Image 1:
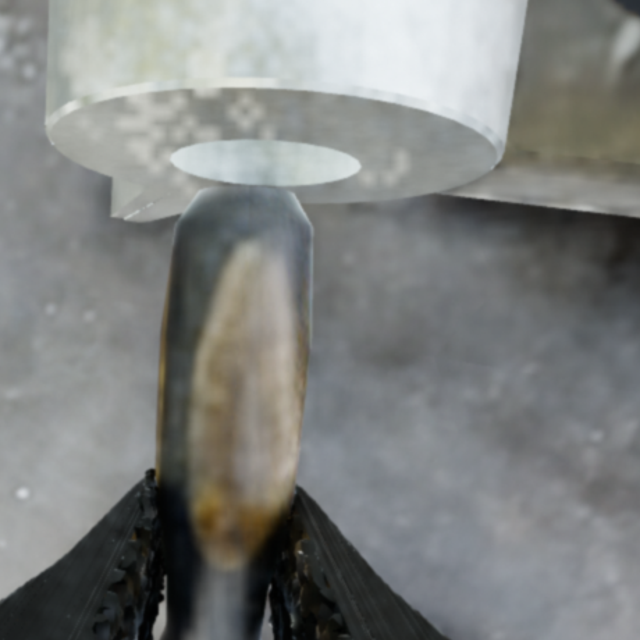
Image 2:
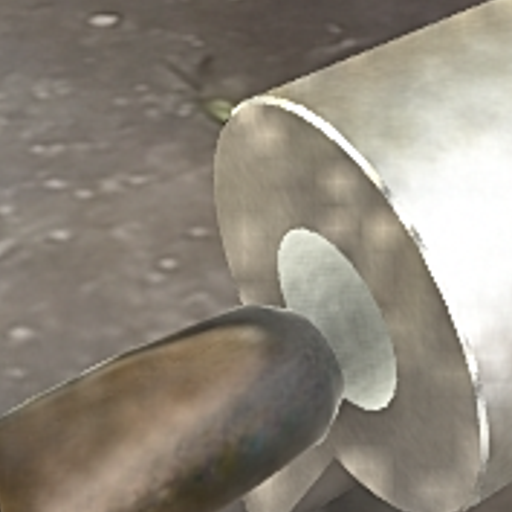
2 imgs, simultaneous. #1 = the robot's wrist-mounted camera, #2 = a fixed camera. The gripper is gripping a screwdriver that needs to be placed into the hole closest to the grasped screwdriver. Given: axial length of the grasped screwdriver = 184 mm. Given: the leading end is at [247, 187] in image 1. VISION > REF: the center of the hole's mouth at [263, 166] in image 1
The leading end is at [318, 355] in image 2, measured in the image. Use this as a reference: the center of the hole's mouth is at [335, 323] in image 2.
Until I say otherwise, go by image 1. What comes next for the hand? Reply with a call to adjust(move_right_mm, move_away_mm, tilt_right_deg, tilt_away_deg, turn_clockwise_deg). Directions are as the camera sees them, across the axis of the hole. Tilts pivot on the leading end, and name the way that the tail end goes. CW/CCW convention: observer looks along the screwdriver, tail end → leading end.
adjust(2.1, -6.3, 0, 0, 0)
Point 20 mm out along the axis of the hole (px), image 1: [250, 309]
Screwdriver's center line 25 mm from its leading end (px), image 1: [234, 349]
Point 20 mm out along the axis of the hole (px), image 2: [202, 392]
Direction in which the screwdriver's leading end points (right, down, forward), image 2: [0.78, -0.47, 0.41]
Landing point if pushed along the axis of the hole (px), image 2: [328, 349]
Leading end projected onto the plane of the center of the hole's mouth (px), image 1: [248, 175]
